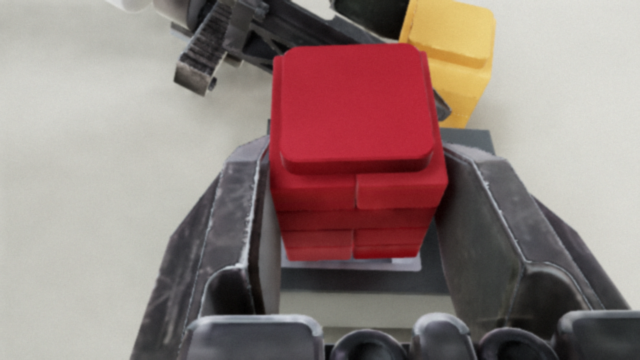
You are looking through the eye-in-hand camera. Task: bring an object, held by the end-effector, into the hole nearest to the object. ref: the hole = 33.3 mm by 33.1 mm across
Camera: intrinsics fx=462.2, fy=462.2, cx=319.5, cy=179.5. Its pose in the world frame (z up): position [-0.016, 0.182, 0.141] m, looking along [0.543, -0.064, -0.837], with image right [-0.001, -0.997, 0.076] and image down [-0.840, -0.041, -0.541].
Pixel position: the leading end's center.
(349, 202)
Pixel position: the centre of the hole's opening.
(347, 206)
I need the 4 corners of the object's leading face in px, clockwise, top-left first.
(289, 153), (403, 150), (417, 258), (287, 261)
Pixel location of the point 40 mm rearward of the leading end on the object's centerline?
(353, 108)
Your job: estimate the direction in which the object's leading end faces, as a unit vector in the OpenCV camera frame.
[0.03, 0.49, 0.87]
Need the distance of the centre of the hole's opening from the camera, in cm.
12.9 cm
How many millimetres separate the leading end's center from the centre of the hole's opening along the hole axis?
6 mm
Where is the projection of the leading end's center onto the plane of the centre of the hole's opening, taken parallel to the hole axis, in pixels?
(346, 213)
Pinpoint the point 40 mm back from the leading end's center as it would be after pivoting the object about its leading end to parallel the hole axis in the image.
(376, 97)
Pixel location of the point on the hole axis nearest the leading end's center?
(350, 194)
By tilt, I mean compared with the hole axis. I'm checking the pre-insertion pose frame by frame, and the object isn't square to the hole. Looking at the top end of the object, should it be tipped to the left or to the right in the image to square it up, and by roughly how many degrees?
To the right, about 5°
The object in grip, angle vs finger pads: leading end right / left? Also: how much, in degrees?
right, 1 deg
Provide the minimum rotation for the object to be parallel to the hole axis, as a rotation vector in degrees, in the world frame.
[6, 4, 0]
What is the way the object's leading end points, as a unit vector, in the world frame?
[0.06, -0.11, -0.99]
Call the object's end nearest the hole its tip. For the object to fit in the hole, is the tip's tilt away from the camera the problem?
Yes
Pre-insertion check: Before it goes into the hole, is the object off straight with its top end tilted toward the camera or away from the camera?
Its top end is tilted 5° toward the camera.
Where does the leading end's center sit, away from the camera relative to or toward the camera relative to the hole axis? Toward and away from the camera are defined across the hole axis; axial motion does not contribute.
toward
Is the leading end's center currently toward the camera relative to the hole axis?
yes
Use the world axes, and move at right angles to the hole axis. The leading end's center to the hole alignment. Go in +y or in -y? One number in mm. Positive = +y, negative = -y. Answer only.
0
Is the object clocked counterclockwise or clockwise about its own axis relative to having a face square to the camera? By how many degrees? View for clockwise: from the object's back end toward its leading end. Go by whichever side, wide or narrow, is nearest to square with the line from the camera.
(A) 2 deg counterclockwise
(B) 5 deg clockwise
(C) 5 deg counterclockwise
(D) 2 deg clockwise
C
